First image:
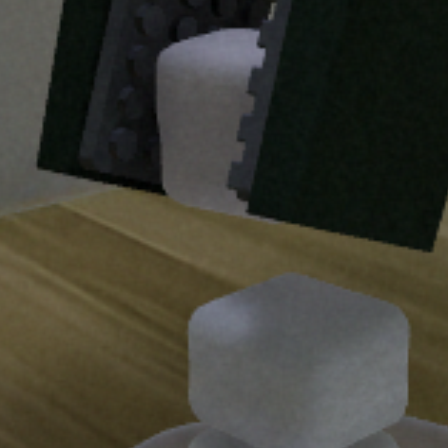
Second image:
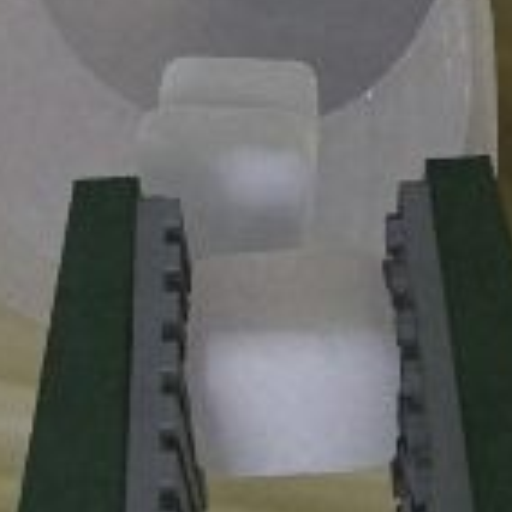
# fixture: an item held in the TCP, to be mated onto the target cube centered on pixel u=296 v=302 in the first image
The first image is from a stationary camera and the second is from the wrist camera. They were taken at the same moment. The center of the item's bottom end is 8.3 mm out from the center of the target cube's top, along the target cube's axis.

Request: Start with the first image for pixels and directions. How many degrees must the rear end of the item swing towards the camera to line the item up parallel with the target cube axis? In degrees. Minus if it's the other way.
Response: 0
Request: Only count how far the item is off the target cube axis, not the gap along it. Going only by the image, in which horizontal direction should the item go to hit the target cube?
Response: Rightward
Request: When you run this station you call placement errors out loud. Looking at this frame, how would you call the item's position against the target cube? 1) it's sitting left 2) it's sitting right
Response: 1
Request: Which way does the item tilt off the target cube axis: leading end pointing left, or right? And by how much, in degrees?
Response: Right, 2 degrees
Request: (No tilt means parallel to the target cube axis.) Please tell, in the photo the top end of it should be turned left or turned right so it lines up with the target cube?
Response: right
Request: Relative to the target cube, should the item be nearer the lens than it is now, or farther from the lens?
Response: Nearer
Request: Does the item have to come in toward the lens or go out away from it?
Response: in
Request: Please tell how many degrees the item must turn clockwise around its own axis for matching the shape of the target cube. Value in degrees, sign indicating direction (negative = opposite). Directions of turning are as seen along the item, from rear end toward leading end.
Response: 7
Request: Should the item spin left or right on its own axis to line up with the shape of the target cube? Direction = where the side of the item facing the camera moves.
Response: Left
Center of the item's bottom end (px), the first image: (258, 202)
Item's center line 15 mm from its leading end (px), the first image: (251, 53)
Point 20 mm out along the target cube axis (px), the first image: (295, 100)
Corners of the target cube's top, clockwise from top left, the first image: (184, 303), (293, 263), (412, 302), (301, 348)
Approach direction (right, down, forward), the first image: [0.07, 0.96, 0.28]
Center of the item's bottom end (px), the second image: (289, 306)
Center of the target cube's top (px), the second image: (220, 240)
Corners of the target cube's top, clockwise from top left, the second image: (134, 158), (309, 166), (298, 316), (138, 309)
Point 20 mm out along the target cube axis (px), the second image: (207, 367)
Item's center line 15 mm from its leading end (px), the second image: (294, 409)
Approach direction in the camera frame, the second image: [0.01, -0.57, 0.82]
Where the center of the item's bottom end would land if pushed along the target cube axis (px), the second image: (288, 258)
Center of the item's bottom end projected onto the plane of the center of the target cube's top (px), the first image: (259, 281)
